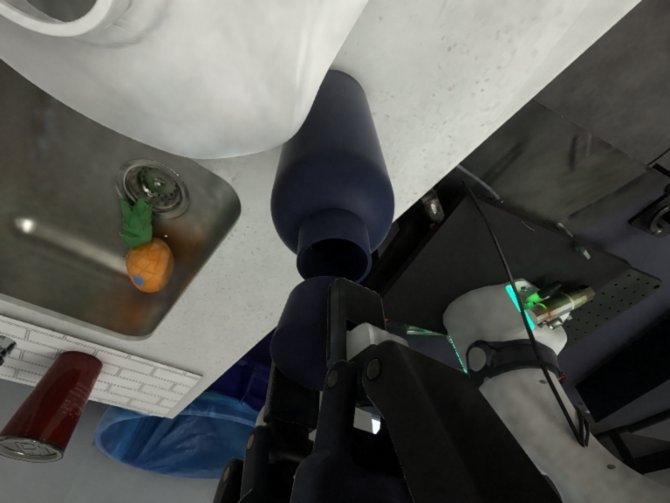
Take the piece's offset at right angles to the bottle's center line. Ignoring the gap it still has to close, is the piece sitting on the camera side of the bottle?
No
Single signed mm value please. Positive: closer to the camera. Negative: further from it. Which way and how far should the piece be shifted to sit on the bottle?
10.4
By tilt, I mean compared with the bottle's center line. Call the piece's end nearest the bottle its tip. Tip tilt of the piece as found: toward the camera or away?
As found, the tip is tilted 7° away from the camera.
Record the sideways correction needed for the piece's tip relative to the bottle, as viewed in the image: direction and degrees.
Left, 10°
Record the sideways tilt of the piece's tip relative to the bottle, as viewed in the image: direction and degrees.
Right, 10°
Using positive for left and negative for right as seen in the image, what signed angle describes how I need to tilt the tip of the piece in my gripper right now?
10°
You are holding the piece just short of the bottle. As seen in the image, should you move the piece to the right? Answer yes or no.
Yes
